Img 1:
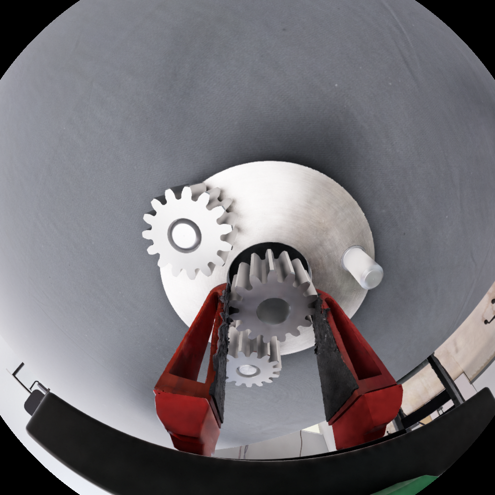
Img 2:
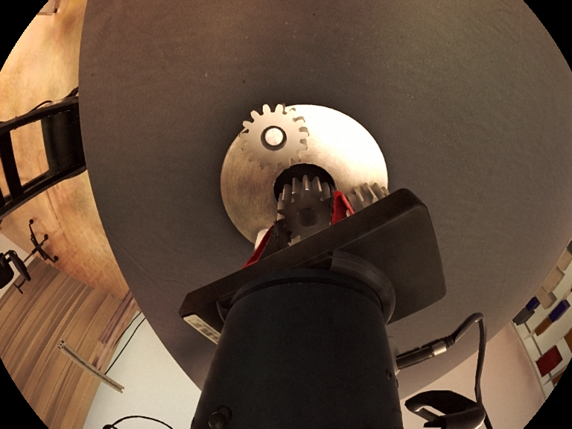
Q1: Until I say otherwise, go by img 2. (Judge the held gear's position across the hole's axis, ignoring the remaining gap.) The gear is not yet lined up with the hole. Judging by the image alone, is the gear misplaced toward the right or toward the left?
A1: Toward the right

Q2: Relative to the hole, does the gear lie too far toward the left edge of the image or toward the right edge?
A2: It lies too far toward the right edge.

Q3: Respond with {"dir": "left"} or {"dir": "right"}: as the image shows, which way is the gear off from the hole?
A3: {"dir": "right"}

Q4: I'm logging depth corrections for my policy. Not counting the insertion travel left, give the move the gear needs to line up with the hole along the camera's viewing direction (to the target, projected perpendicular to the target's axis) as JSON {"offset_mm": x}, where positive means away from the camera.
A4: {"offset_mm": -2}

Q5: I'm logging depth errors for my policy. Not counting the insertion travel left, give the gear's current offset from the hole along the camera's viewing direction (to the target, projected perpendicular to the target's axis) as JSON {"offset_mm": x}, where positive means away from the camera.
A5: {"offset_mm": 2}
